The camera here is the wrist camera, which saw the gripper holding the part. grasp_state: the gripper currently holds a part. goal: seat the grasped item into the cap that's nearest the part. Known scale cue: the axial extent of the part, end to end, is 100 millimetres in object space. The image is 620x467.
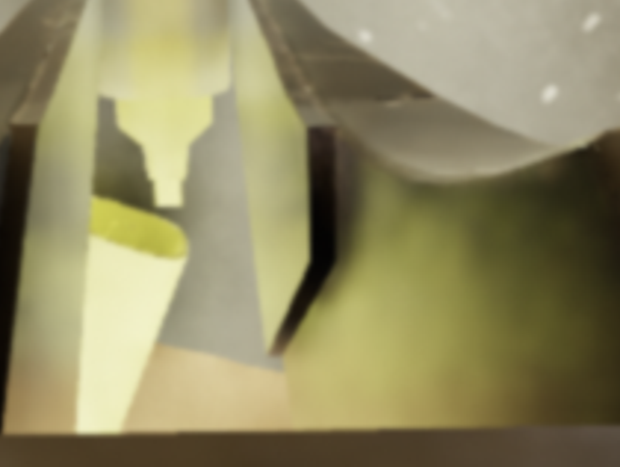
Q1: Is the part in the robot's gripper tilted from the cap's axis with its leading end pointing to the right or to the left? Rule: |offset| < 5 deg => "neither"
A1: right

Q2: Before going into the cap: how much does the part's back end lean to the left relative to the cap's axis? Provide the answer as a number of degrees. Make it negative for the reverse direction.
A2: 21

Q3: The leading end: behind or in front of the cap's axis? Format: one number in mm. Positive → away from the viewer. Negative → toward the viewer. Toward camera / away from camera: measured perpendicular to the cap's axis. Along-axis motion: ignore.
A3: -10

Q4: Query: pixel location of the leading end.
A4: [168, 204]

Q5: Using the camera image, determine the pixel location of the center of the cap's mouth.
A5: [129, 226]

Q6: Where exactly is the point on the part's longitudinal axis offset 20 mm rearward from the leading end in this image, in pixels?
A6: [163, 98]

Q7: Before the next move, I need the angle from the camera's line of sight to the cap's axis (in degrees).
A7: 62

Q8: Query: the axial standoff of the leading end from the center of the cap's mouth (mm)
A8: 12

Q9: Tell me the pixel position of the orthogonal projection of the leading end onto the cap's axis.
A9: [149, 172]

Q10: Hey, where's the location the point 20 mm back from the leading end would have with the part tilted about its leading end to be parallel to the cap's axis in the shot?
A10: [205, 103]

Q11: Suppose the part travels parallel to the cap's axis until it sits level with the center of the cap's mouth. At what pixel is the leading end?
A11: [147, 261]
